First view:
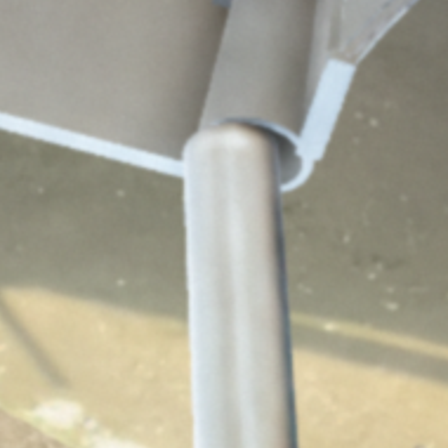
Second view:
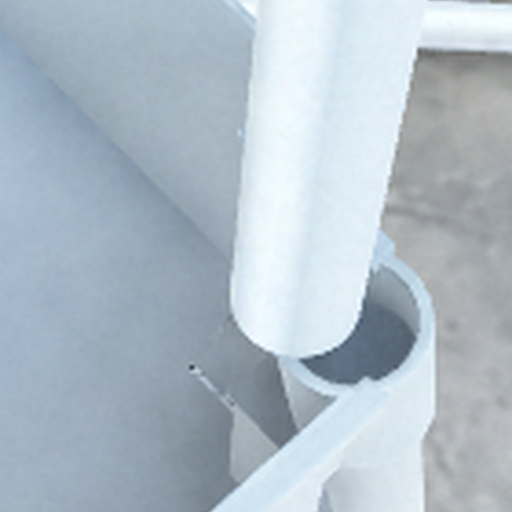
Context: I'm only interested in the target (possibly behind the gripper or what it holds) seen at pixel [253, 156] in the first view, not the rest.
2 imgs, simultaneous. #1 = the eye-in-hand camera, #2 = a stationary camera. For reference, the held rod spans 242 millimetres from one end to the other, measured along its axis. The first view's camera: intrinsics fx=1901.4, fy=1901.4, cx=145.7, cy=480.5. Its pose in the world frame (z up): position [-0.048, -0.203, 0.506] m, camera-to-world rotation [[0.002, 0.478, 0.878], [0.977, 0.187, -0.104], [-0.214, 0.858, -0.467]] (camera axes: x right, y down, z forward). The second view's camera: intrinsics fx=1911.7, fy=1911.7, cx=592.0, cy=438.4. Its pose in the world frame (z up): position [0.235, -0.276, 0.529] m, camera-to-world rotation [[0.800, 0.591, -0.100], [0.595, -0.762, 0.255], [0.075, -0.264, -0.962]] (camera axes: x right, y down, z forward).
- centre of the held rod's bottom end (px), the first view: (230, 151)
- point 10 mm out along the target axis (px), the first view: (241, 208)
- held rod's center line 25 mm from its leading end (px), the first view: (238, 289)
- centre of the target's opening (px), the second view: (352, 320)
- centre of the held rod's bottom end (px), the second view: (295, 301)
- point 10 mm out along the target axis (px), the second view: (347, 290)
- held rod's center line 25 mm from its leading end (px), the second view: (314, 175)
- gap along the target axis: 3.9 mm
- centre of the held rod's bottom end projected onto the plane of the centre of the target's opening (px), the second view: (298, 313)
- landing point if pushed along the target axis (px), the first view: (235, 131)
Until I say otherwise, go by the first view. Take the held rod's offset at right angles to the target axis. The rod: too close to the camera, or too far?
Too close
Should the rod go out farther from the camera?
Yes
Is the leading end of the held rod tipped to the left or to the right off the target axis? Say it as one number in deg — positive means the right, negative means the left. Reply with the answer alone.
-13
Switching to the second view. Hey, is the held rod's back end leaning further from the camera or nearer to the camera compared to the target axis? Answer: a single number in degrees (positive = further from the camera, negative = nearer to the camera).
+9
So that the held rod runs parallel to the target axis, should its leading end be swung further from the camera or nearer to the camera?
further
